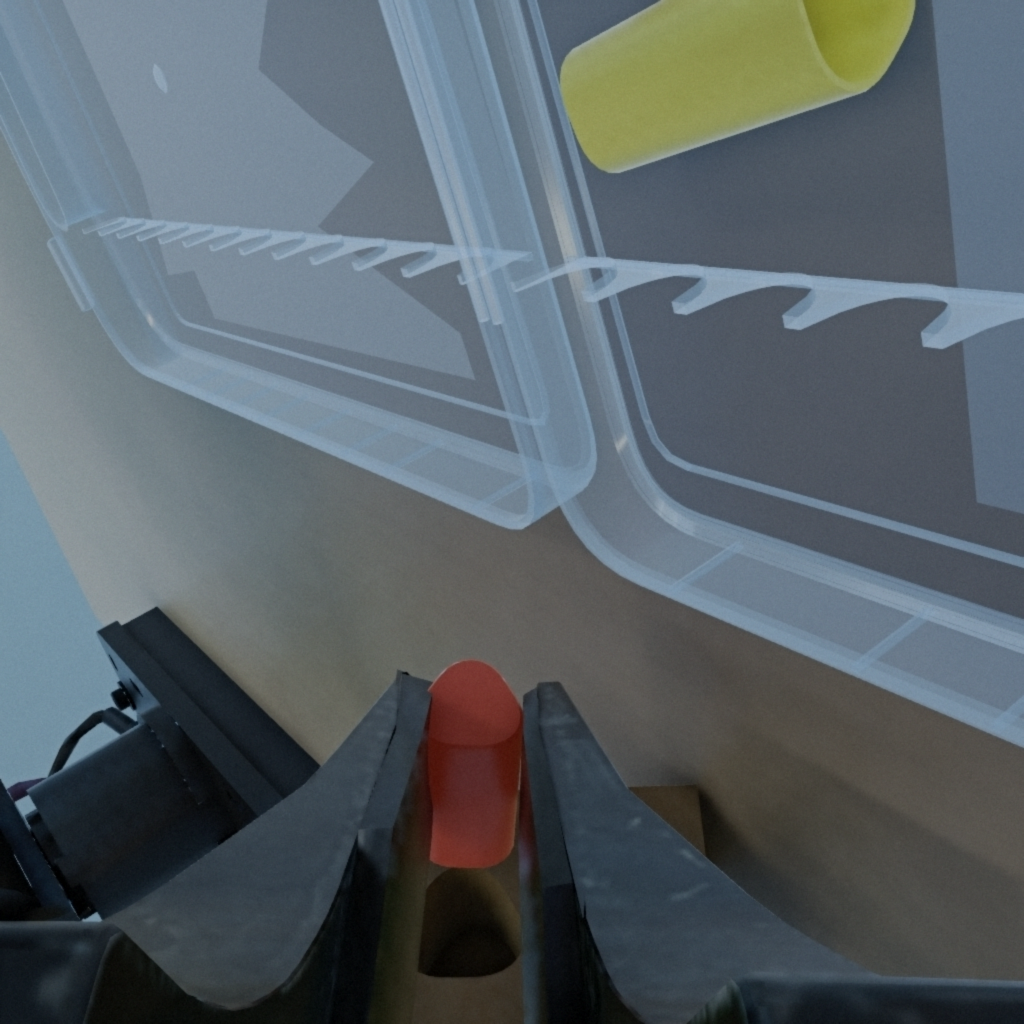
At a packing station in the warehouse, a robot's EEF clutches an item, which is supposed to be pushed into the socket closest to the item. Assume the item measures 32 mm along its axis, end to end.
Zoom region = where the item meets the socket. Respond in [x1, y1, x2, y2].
[200, 514, 710, 1024]
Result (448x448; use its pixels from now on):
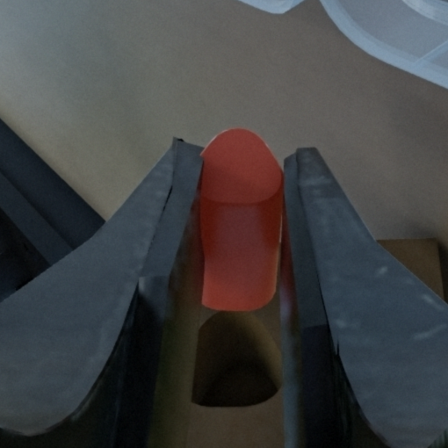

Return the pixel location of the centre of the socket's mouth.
[230, 360]

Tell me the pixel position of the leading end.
[234, 276]

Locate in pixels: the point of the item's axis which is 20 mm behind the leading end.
[235, 213]

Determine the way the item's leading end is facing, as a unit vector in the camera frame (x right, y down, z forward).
[-0.04, 0.64, 0.77]

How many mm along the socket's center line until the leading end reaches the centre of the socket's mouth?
21.3 mm

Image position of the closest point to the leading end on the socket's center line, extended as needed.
[217, 290]

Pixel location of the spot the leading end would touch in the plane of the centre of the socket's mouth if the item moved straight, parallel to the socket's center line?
[246, 346]

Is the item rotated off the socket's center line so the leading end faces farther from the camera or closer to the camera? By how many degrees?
8° farther

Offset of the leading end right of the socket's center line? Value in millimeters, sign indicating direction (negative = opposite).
2.9

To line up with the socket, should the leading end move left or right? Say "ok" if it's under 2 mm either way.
left

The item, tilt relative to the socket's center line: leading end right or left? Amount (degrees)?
5° left

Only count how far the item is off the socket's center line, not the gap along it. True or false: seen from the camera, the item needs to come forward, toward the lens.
True

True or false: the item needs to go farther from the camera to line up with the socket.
False
